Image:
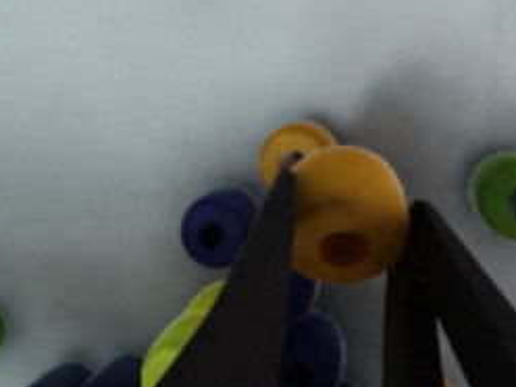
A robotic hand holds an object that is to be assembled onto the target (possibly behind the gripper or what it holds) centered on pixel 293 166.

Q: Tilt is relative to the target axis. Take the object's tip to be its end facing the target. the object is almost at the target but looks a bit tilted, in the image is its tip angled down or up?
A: its tip is angled up.
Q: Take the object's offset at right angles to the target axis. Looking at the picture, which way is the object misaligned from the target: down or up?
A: Up
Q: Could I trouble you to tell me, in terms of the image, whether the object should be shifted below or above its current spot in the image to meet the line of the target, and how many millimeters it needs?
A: Below, 4.4 mm
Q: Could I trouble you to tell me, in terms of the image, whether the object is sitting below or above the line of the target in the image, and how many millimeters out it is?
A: Above, 4.4 mm
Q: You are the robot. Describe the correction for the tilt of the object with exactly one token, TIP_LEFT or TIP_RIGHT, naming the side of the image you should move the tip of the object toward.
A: TIP_RIGHT
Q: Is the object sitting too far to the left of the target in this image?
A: No
